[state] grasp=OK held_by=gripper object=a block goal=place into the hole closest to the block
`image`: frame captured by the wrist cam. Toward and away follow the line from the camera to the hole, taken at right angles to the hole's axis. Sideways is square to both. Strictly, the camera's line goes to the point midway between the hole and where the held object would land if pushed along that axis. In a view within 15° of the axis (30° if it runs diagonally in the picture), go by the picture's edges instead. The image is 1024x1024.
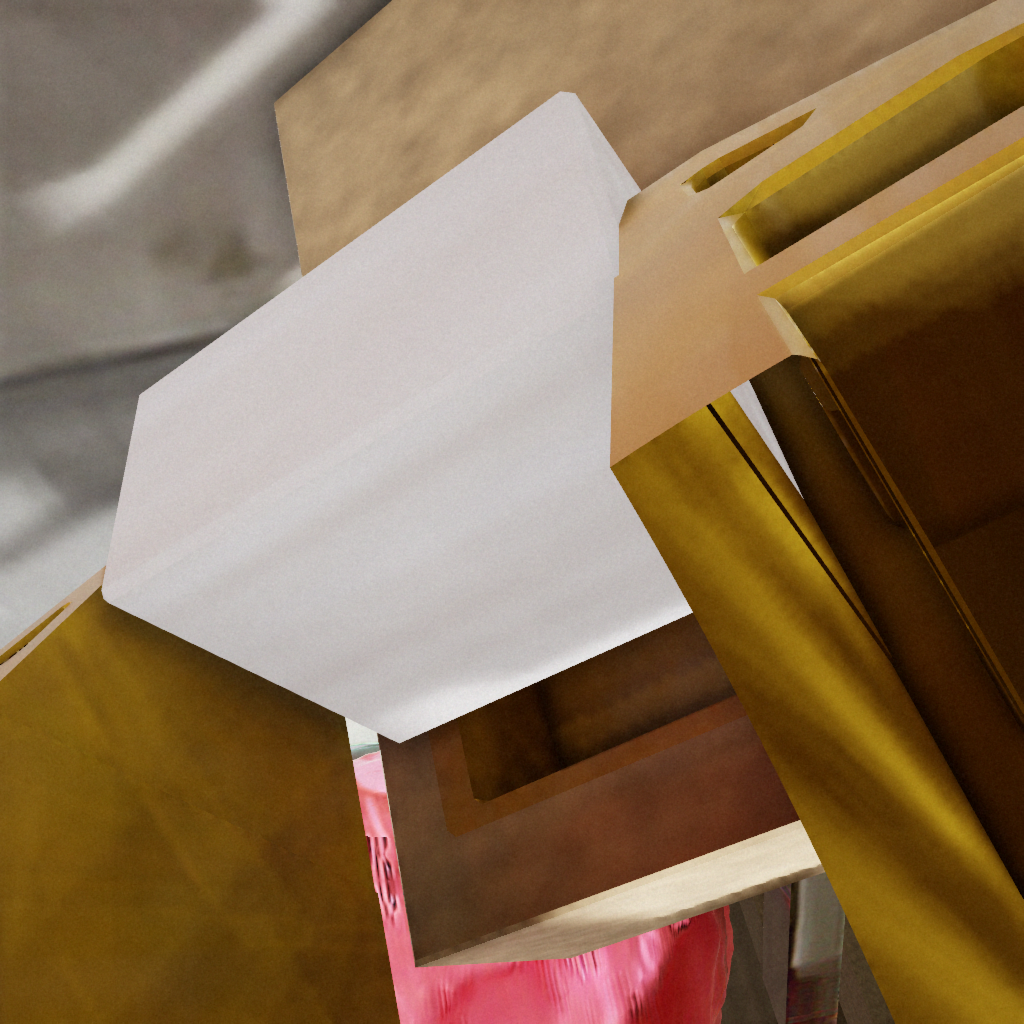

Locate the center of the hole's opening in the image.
(640, 600)
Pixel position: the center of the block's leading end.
(576, 559)
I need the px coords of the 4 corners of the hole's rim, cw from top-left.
(430, 593), (813, 382), (931, 610), (475, 806)
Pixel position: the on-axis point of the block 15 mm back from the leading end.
(455, 457)
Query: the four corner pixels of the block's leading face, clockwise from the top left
(390, 564), (760, 365), (839, 553), (398, 748)
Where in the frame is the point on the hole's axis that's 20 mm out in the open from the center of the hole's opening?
(497, 517)
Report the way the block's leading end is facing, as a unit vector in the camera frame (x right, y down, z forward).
[0.57, 0.47, 0.67]
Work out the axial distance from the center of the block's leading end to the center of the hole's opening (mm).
6.4
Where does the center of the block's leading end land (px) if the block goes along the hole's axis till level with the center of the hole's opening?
(616, 583)
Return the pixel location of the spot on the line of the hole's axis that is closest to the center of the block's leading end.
(601, 577)
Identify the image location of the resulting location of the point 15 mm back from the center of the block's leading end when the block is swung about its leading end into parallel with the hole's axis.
(458, 490)
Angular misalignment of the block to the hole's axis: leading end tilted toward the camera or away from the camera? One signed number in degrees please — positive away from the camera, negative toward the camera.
-8
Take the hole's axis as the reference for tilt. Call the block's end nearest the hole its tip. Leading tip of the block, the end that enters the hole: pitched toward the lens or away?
Toward the lens
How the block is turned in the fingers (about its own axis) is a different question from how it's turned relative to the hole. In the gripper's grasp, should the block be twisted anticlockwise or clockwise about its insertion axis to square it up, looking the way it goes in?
Anticlockwise
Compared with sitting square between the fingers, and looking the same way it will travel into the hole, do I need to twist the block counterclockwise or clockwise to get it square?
counterclockwise
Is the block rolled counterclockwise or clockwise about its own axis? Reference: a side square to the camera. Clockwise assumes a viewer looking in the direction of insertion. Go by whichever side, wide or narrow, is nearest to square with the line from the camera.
clockwise
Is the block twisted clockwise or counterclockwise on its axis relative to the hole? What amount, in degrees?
1° clockwise
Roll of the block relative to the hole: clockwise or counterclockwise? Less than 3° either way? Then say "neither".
neither
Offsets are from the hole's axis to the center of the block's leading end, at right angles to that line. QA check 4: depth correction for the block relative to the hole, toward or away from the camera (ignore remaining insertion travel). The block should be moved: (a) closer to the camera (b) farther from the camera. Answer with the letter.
a
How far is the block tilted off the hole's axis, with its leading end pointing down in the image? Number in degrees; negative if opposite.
7
